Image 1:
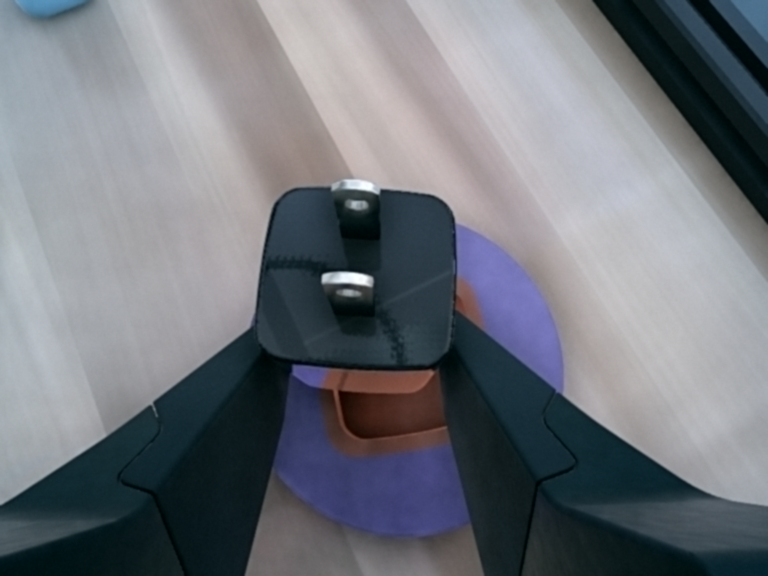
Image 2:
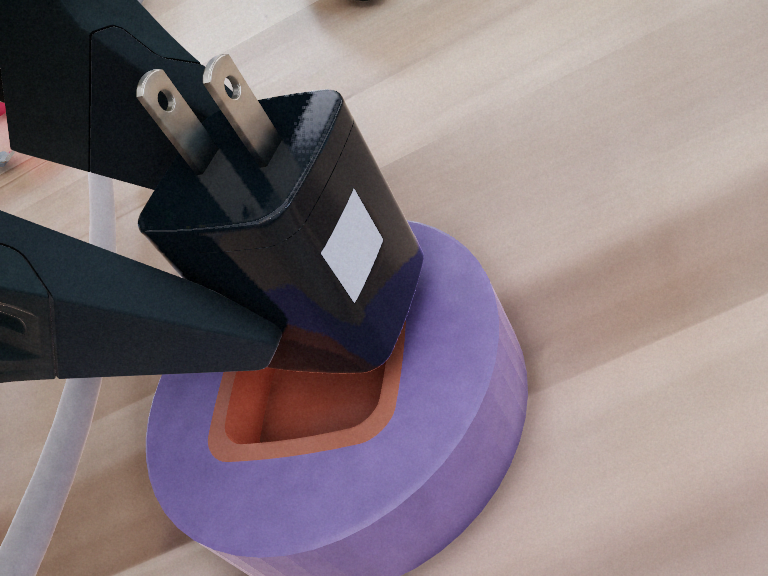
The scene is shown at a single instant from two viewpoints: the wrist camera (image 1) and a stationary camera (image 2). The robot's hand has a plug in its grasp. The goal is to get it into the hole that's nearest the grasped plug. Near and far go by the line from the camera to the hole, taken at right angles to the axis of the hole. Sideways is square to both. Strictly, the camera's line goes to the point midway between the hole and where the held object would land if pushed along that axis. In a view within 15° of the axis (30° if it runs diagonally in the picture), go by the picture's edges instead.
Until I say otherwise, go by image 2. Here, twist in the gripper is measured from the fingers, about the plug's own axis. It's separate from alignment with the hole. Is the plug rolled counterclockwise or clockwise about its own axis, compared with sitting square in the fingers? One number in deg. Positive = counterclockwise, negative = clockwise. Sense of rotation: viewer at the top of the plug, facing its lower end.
-6

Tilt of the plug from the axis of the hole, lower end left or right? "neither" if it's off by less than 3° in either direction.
neither

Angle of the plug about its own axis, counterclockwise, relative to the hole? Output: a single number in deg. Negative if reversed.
-13

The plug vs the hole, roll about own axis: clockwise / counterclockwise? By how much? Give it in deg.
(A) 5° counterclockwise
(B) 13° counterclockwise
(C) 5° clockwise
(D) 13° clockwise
D

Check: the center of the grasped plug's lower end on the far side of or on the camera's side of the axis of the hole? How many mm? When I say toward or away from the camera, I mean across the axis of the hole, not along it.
1 mm to the far side

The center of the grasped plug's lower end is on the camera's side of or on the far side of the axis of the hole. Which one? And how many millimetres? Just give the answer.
1 mm to the far side

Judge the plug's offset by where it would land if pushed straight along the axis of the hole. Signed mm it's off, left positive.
-11 mm

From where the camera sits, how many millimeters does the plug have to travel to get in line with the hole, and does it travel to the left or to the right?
11 mm, to the left

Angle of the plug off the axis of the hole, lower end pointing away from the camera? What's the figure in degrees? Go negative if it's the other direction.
1

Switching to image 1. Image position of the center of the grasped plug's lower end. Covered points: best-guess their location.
(366, 325)

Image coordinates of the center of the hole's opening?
(403, 360)

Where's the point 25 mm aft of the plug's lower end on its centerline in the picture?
(361, 295)

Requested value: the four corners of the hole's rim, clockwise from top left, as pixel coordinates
(321, 303), (460, 281), (490, 421), (340, 447)

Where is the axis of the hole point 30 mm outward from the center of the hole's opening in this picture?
(410, 338)

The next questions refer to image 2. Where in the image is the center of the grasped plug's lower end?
(341, 306)

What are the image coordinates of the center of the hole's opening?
(308, 358)

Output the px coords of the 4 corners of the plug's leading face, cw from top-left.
(306, 248), (434, 242), (387, 379), (247, 370)

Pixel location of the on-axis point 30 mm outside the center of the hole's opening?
(222, 259)

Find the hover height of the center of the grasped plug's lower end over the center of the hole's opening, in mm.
5

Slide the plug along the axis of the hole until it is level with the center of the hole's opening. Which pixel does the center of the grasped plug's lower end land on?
(353, 321)

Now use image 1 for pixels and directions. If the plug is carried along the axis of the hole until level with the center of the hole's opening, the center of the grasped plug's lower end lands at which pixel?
(367, 329)

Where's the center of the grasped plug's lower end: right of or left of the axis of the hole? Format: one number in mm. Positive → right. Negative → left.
-9

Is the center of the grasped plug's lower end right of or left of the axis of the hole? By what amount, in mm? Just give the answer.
9 mm left
